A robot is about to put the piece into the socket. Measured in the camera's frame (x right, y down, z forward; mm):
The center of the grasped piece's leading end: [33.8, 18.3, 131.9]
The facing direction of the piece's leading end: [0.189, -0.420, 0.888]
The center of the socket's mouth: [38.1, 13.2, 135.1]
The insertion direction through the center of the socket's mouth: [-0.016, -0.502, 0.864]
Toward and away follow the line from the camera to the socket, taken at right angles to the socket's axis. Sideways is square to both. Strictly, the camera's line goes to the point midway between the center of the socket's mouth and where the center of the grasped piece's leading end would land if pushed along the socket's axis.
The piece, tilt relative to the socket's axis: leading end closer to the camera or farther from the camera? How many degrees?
9° farther
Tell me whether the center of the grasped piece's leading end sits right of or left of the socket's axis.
Left
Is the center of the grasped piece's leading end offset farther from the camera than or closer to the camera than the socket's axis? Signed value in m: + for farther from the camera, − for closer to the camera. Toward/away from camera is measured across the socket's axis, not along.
+0.0007
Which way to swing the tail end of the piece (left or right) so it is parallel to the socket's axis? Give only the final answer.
Right
